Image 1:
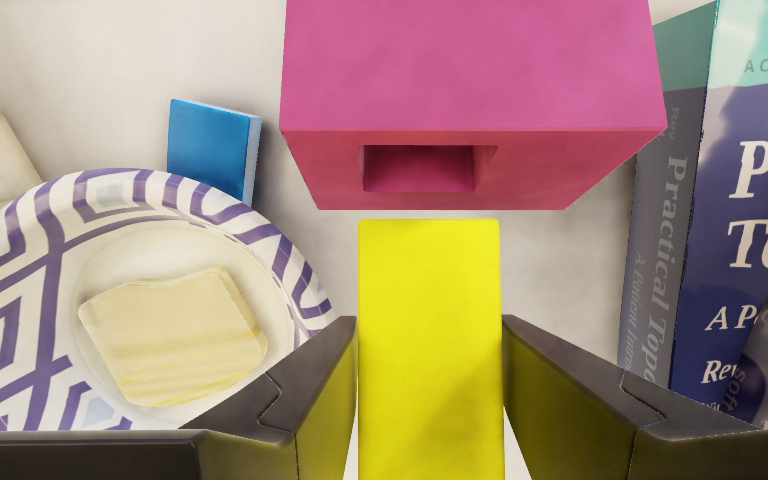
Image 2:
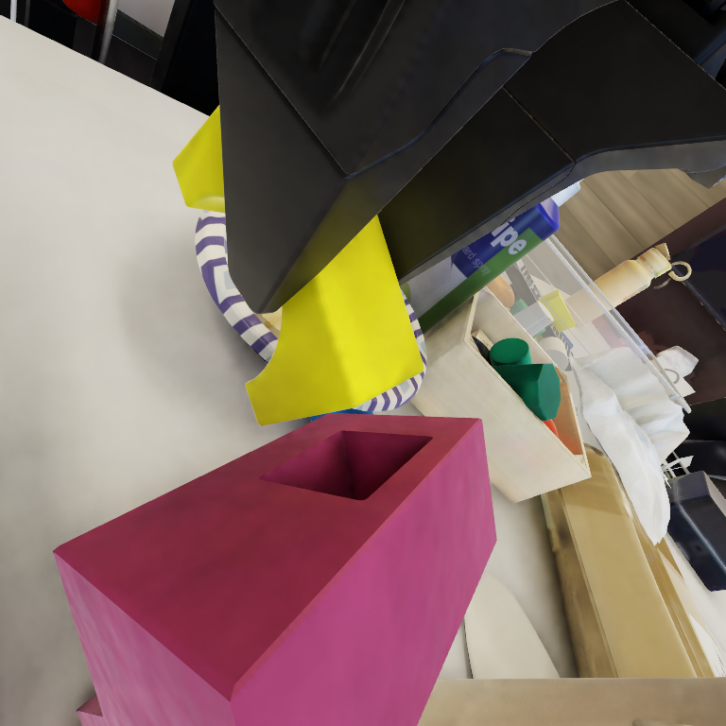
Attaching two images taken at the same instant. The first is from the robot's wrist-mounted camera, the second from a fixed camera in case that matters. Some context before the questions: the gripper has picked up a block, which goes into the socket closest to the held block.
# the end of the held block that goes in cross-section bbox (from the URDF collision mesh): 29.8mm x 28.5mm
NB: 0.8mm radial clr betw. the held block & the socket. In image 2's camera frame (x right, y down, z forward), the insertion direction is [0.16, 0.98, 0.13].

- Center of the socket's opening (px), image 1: (422, 171)
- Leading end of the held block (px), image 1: (424, 224)
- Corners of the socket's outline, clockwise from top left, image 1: (356, 145), (500, 145), (474, 191), (363, 191)
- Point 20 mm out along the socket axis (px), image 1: (424, 249)
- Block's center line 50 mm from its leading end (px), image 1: (425, 440)
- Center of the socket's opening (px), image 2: (349, 456)
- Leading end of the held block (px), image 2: (345, 398)
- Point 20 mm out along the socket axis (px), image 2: (335, 374)
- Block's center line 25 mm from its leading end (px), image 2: (312, 293)
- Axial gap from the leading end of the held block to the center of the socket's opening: 14 mm
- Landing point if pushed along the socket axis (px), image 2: (356, 457)
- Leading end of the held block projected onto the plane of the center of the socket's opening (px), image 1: (423, 168)
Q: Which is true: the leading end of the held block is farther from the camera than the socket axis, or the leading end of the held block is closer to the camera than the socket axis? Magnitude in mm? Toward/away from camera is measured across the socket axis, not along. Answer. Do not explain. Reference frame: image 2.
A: Closer, 1 mm
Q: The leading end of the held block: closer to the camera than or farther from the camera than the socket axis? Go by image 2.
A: Closer
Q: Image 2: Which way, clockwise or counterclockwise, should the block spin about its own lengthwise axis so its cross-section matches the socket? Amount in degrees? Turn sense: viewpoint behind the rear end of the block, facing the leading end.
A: Clockwise, 1°
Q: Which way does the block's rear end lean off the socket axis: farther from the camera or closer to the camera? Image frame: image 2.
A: Farther
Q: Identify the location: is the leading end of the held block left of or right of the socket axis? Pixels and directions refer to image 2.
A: Right
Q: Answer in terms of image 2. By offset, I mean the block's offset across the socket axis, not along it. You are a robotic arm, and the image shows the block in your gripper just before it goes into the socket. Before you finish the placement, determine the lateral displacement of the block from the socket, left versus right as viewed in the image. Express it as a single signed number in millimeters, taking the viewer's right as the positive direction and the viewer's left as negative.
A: +1 mm
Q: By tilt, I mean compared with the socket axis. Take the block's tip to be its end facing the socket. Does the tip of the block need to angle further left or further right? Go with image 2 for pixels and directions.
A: Further left
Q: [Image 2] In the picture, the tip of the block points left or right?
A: right
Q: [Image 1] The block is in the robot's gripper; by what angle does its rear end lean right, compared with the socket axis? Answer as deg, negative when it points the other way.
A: -1
